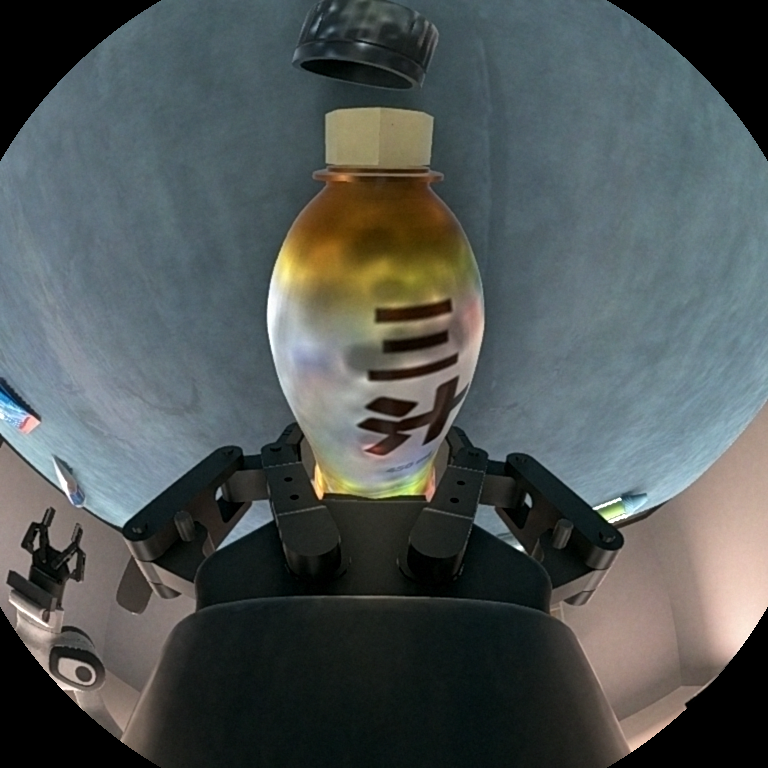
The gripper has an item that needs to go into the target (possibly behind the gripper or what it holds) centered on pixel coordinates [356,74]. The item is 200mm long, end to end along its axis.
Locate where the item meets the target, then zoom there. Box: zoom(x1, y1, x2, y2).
zoom(140, 0, 550, 410)
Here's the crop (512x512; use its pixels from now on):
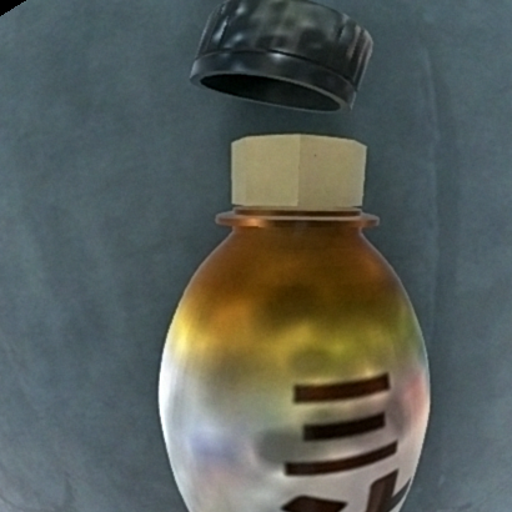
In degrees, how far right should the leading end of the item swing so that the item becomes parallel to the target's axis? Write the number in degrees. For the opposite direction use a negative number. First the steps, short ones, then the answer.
Leading end at (299, 140)
50 mm back along its center line: (294, 361)
If it were straight, that would be at (244, 356)
The difference has a component of 49.4 px right
At about 4.24 px/mm, that's 49.4 / 4.24 = 11.7 mm
Its back end leans asin(11.7 / 50) = 14° that way, so its leading end points left
Answer: 14
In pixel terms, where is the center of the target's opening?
(270, 92)
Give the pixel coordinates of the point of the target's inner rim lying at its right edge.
(340, 109)
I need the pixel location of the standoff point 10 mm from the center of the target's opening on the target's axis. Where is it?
(257, 137)
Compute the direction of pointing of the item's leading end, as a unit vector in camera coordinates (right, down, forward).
[0.03, -0.71, -0.70]
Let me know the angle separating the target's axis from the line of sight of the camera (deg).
78°
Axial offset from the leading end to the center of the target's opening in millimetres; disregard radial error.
9.1 mm
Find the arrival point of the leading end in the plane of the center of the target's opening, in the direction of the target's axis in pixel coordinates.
(312, 100)
